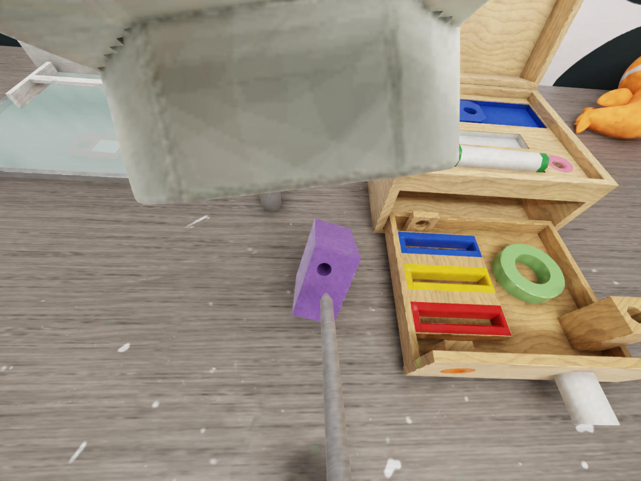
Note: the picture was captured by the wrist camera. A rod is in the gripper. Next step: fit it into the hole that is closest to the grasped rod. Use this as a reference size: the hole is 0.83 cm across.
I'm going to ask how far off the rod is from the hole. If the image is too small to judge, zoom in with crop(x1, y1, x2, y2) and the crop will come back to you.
crop(280, 240, 380, 340)
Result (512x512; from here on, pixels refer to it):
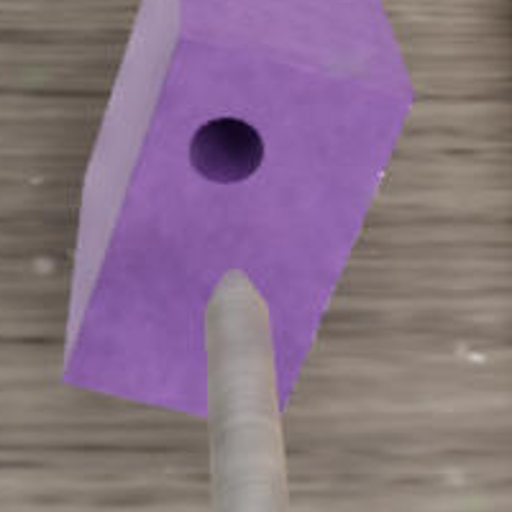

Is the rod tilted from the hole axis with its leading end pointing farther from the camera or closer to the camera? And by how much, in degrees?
0 degrees

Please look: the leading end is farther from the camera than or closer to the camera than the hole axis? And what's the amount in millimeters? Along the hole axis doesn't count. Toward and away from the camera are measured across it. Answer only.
3.4 mm farther

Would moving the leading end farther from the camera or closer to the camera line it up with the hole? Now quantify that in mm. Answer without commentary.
3.4 mm closer

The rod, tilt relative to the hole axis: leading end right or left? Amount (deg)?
0 degrees

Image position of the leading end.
(233, 276)

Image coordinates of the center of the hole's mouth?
(226, 151)

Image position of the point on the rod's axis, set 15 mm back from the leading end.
(241, 376)

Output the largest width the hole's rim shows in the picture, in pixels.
75

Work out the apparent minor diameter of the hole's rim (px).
65

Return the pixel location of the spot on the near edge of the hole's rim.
(223, 117)

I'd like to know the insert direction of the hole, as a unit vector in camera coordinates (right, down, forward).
[-0.02, -0.39, 0.92]

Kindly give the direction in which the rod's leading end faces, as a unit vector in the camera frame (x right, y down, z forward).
[-0.03, -0.40, 0.92]

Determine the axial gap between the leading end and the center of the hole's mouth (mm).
18.8

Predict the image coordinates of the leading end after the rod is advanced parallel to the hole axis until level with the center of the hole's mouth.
(226, 177)

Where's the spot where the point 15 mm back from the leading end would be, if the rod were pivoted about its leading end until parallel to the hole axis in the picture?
(241, 375)

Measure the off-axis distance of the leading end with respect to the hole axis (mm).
3.4
